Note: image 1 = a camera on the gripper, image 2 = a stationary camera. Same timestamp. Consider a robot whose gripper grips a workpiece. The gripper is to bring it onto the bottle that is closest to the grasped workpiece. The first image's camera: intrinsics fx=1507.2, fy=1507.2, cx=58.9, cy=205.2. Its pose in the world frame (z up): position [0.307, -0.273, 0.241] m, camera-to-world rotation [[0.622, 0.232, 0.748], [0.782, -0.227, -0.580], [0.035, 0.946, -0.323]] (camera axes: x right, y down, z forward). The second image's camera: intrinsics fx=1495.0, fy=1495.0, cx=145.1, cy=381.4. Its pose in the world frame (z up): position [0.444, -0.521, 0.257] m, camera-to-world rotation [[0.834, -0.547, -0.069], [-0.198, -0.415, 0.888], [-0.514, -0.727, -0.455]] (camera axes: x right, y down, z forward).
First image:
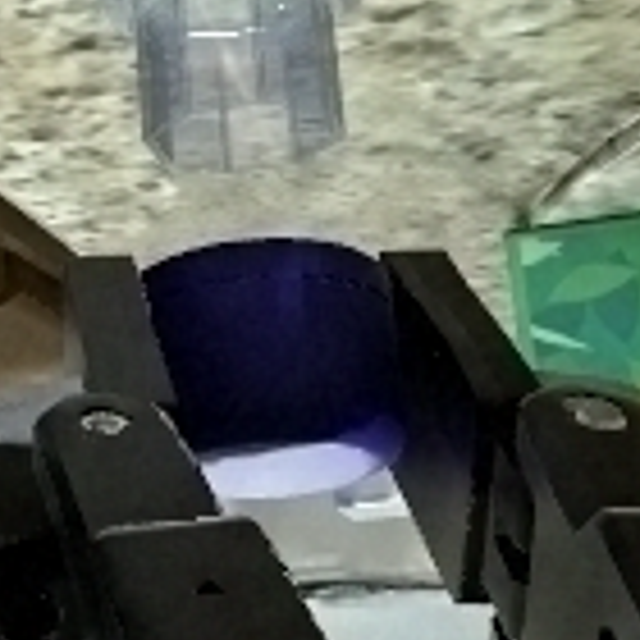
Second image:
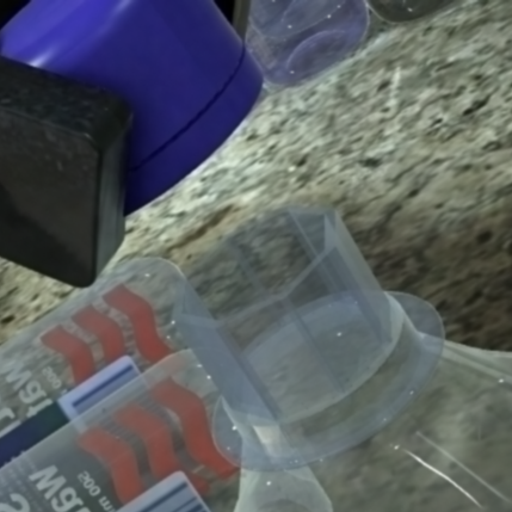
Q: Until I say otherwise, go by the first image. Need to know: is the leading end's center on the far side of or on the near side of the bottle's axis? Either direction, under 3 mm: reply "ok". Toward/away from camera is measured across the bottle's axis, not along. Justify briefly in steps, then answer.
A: The first image: leading end at x=255, y=289, bottle at x=244, y=138
The second image: leading end at x=161, y=147, bottle at x=252, y=264
Let g be the gap along the axis, d the offset away from the first image's camera, and s the offset to the right in the first image
s ≈ -0.1 mm
In the first image it looks 16.8 mm out along the axis: 0.93 g + 0.36 d = 16.8
In the second image it looks -1.7 mm across the axis (right is positive): 0.88 d + 0.47 s = -1.7
Solving: g = 18.8 mm, d = -1.9 mm
Answer: ok

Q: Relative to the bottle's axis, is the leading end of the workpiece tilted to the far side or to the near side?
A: far side

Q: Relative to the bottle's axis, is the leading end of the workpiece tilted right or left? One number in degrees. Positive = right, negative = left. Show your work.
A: Leading end at x=255, y=289
20 mm back along its center line: x=270, y=466
If it were straight, that would be at x=269, y=470
The difference has a component of 1.2 px right
At about 9.49 px/mm, that's 1.2 / 9.49 = 0.1 mm
Its rear end leans asin(0.1 / 20) = 0° that way
Answer: 0
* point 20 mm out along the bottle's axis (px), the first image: x=257, y=305
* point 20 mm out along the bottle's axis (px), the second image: x=169, y=132
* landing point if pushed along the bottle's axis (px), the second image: x=239, y=269
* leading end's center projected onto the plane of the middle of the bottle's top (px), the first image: x=242, y=133
